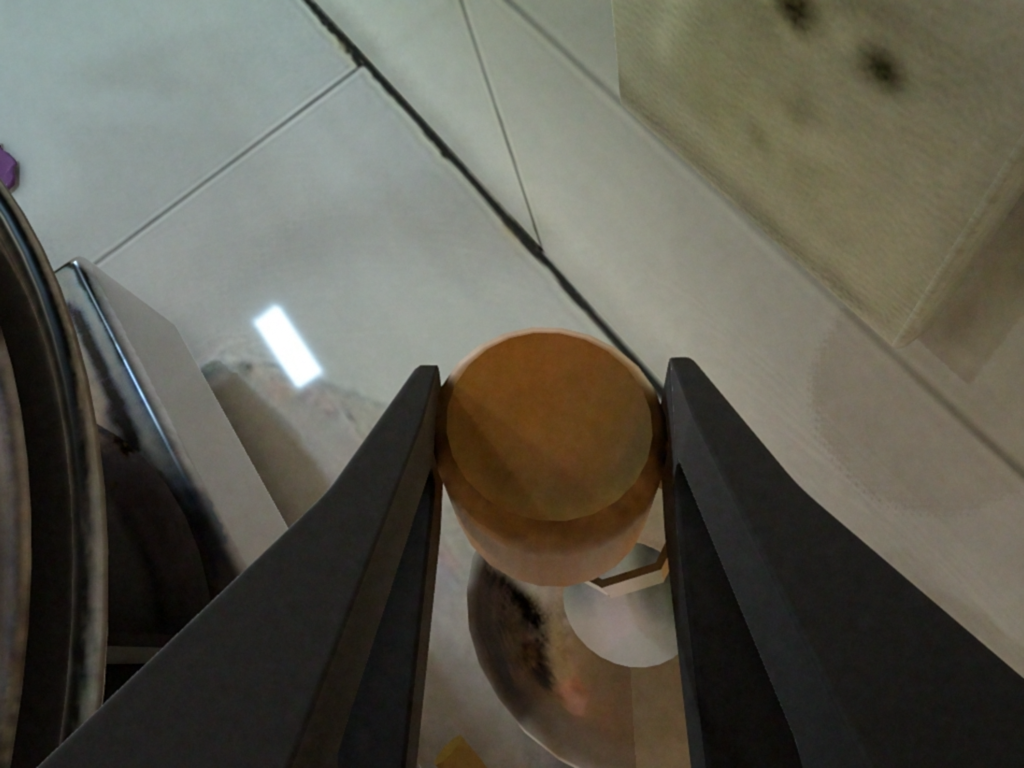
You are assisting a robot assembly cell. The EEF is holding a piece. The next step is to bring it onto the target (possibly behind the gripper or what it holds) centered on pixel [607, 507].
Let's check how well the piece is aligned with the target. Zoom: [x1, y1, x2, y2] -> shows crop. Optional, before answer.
[360, 260, 840, 740]
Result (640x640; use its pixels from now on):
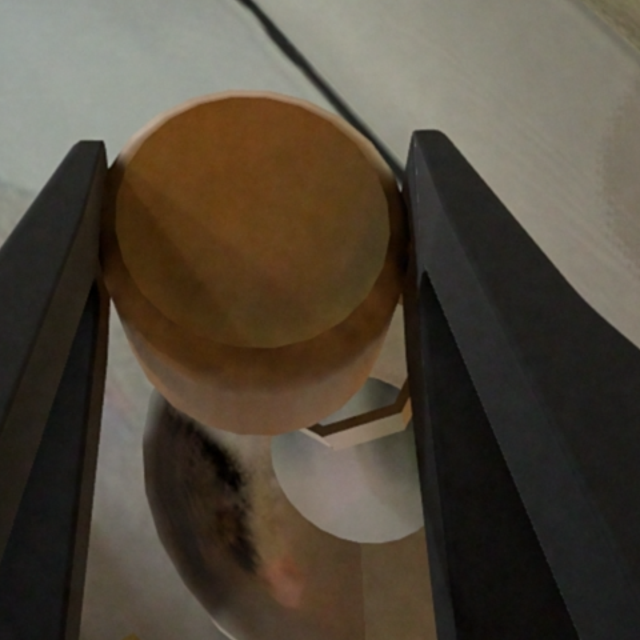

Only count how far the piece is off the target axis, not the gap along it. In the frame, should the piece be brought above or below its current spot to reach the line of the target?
Below

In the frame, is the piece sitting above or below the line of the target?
Above

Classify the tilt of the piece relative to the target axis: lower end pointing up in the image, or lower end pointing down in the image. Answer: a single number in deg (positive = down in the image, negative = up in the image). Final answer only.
7

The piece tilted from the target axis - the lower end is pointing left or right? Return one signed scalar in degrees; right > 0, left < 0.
-11

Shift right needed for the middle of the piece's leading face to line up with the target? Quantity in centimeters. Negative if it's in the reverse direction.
0.87

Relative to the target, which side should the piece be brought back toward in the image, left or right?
Right

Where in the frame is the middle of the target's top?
(329, 329)

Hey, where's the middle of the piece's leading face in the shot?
(253, 304)

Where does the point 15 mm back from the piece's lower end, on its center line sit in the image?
(260, 262)

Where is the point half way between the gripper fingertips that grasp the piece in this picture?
(254, 174)

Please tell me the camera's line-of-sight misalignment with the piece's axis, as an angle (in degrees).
19

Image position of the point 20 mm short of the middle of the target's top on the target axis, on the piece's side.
(316, 299)

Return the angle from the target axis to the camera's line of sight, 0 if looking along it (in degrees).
11

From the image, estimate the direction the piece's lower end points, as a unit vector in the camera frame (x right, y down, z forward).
[0.00, 0.44, 0.90]

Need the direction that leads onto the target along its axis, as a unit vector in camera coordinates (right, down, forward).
[0.19, 0.32, 0.93]

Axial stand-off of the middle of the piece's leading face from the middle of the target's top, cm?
Hard to tell when looking along the axis: probably 0.70 to 2.20 cm. A side view would settle it.

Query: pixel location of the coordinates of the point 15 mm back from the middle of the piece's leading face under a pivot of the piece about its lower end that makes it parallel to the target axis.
(234, 278)

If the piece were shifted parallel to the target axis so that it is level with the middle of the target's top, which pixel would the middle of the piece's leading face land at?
(266, 320)
